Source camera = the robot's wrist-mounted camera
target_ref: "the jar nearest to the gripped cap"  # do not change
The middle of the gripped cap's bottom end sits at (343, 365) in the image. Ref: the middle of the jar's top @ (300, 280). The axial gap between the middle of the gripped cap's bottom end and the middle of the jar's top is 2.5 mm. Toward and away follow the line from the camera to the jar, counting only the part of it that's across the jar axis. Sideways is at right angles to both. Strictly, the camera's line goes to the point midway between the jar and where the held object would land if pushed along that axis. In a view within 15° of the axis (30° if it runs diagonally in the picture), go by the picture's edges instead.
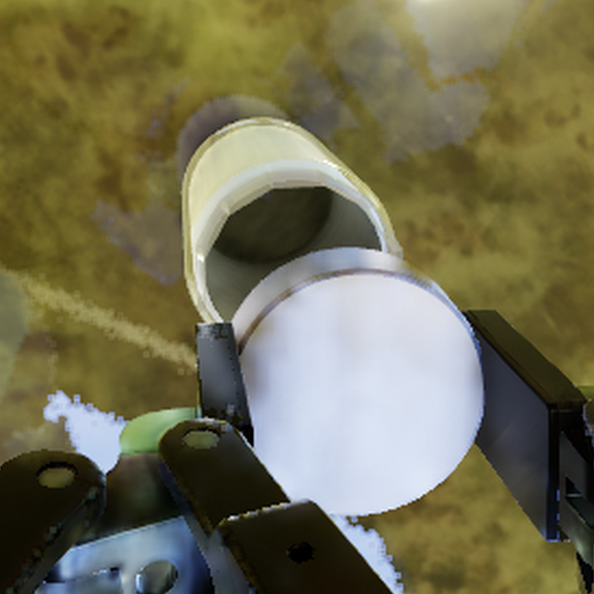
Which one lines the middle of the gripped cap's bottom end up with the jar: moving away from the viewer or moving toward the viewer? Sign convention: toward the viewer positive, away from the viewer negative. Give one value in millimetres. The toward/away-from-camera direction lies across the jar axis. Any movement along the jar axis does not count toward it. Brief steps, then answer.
Leading end at (343, 365), jar at (300, 280)
Gap along the axis ≈ 2.5 mm
Pushed straight on, it lands at (341, 359)
Its miss has a component of 88.6 px away from the viewer
Scale that way ≈ 5.22 px/mm
Offset = 88.6 / 5.22 = 17.0 mm
Final answer: 17.0

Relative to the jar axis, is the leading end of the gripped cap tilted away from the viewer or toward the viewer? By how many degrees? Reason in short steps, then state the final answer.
Leading end at (343, 365)
10 mm back along its center line: (355, 388)
If it were straight, that would be at (355, 388)
The difference has a component of 0.4 px toward the viewer
At about 5.57 px/mm, that's 0.4 / 5.57 = 0.1 mm
Its tail end leans asin(0.1 / 10) = 1° that way, so its leading end points away from the viewer
Final answer: 1 deg away
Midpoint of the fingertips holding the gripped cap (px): (339, 361)
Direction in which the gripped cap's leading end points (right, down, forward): [-0.03, -0.09, 1.00]
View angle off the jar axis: 19 deg
